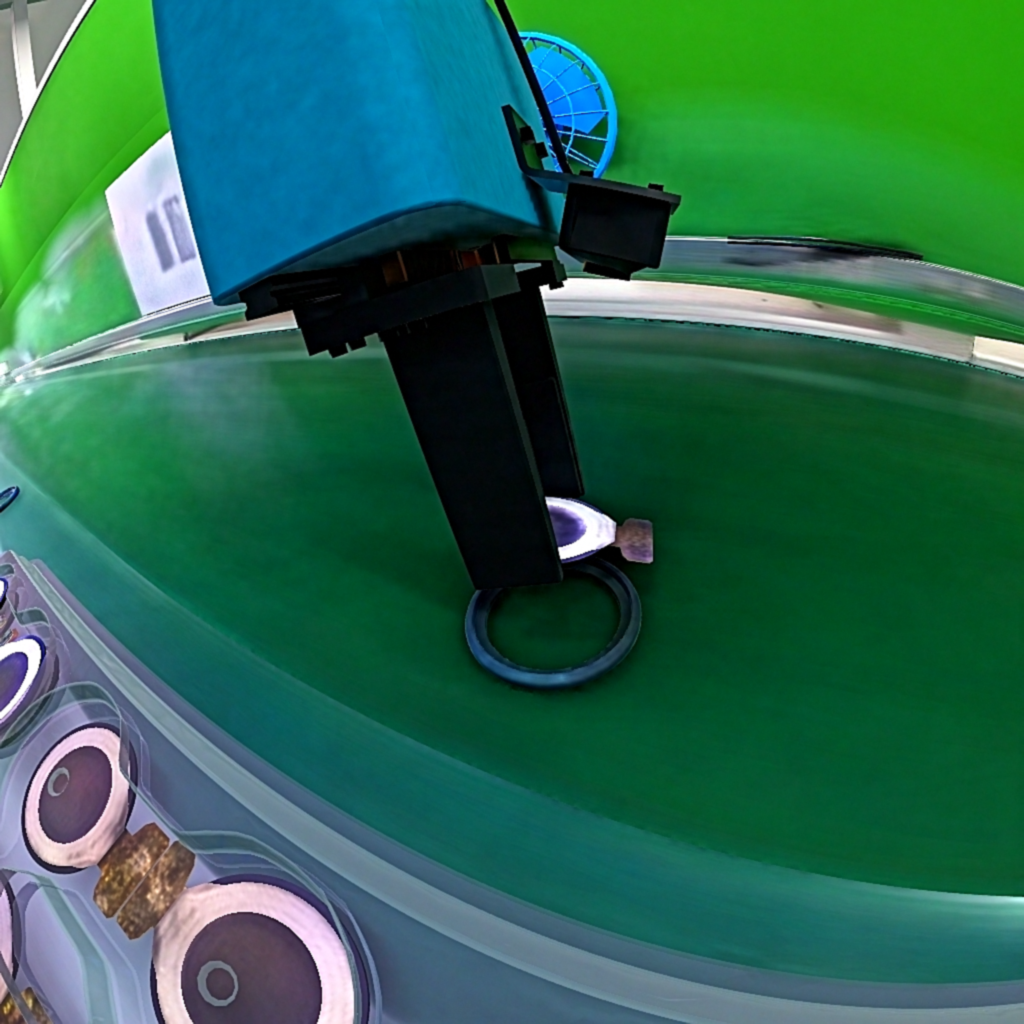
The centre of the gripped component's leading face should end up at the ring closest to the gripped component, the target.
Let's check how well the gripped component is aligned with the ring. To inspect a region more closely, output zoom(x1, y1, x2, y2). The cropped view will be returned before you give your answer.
zoom(400, 400, 710, 710)
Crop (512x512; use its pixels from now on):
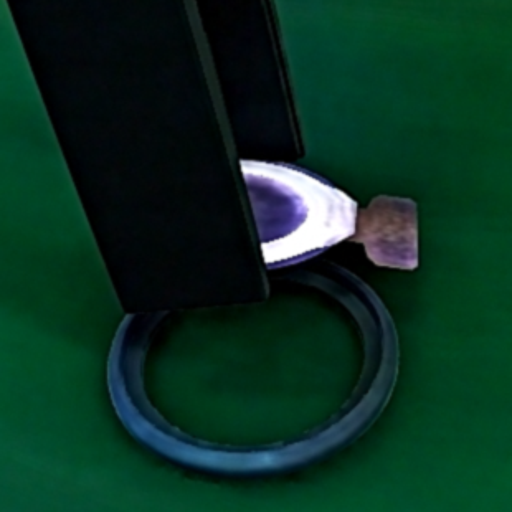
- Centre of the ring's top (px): (250,343)
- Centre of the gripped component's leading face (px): (266,223)
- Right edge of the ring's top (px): (395,322)
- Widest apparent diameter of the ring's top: 292 px
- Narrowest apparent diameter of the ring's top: 212 px
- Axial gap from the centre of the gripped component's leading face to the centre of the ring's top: 7.4 mm
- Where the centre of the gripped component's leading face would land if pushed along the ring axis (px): (270,253)
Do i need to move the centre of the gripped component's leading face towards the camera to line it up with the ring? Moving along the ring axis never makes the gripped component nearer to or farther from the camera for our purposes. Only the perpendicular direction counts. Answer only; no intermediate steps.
Yes
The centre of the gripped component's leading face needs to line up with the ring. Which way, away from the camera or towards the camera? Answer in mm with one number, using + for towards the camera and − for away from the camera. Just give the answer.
21.8
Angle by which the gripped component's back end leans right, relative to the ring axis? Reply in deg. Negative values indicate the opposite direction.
8
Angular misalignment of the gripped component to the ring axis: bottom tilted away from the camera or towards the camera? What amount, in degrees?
Towards, 10°
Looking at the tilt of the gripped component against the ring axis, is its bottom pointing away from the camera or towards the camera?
Towards
